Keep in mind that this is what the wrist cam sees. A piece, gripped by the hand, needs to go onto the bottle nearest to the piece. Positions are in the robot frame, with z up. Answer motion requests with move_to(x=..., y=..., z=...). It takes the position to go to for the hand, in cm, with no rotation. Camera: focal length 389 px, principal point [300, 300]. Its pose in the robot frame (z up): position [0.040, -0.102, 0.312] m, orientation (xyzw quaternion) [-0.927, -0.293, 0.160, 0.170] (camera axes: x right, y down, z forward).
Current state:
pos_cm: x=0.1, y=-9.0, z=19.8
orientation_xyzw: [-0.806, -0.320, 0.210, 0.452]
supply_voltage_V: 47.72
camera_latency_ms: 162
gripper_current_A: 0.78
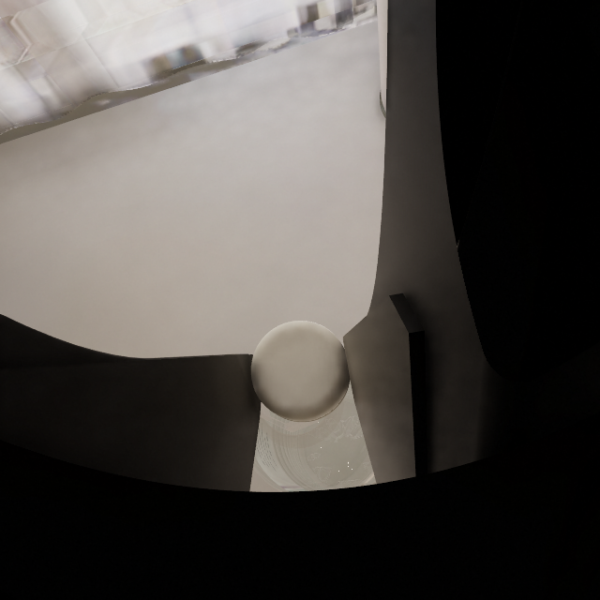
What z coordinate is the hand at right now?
19.8 cm
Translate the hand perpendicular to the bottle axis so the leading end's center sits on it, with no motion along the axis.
move_to(x=-0.1, y=-9.7, z=19.8)
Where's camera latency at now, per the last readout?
162 ms
